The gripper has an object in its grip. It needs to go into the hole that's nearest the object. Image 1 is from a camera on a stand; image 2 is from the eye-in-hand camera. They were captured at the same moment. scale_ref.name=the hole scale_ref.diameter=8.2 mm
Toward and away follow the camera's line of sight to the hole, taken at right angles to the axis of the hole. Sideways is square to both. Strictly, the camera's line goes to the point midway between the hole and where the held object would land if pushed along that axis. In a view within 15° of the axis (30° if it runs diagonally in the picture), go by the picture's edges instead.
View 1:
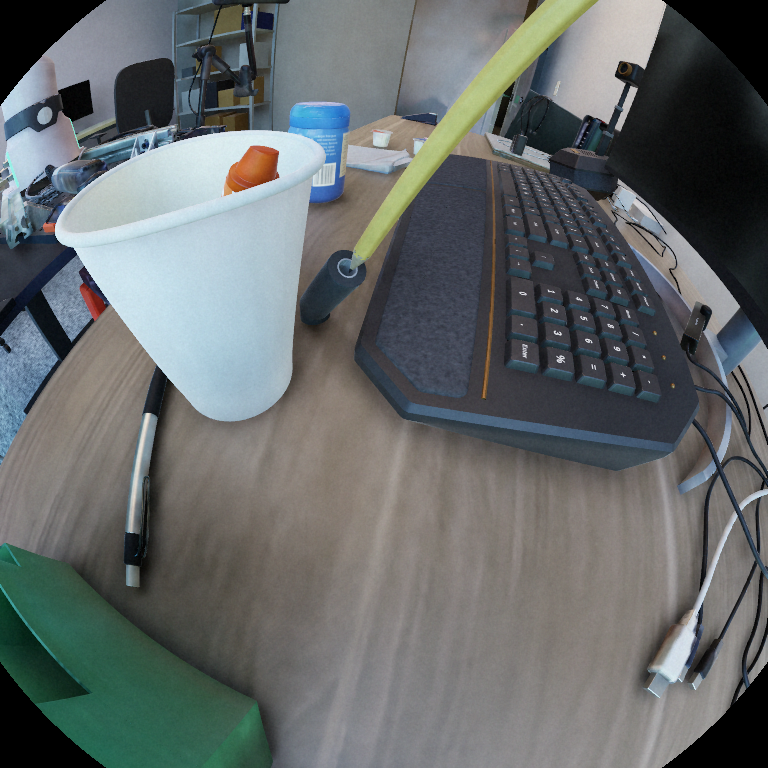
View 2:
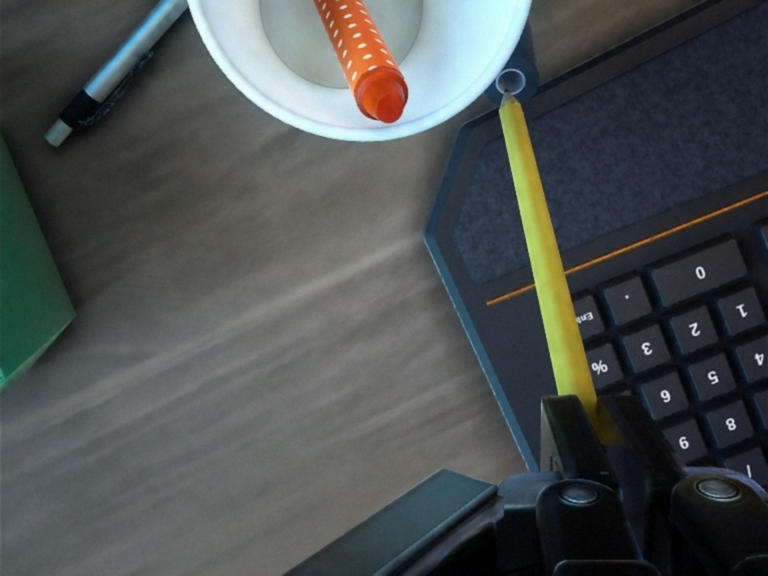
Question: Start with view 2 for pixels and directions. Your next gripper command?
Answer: Tilt the object's back end 3 degrees left and 6 degrees away from the camera, pivoting on its leading end. Move the object 1.8 mm right and 1.9 mm toward the camera. Then guide it straight in.
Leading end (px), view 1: x=349, y=272
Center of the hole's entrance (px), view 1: x=347, y=268
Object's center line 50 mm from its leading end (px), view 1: x=400, y=197
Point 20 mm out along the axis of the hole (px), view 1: x=366, y=247
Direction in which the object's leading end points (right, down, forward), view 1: [-0.41, 0.21, 0.89]
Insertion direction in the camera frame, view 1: [-0.47, 0.11, 0.88]
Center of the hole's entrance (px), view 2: x=510, y=82
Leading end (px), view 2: x=505, y=89
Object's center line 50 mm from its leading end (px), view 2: x=523, y=165
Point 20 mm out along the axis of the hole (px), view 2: x=514, y=116
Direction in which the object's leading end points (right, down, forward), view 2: [0.01, -0.61, 0.80]
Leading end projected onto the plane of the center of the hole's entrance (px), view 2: x=505, y=87
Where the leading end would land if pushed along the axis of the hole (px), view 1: x=348, y=273
